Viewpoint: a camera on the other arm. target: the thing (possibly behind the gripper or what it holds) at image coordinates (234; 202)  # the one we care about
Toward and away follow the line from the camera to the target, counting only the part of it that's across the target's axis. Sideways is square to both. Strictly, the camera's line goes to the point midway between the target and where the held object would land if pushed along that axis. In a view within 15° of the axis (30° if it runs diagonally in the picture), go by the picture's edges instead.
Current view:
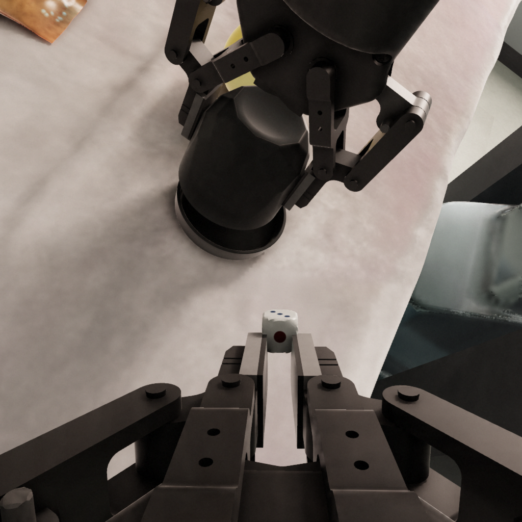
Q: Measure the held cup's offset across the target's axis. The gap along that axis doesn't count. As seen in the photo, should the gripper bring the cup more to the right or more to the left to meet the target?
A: It should bring it more to the right.
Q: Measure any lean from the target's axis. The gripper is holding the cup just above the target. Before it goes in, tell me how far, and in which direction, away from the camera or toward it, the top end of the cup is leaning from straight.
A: 2.5 degrees, away from the camera
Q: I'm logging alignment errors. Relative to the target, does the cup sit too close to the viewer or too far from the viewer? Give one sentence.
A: It sits too far from the viewer.
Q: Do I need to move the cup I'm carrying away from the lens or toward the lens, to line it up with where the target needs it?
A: I need to move it toward the lens.
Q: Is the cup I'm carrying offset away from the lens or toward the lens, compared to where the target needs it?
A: It's offset away from the lens.
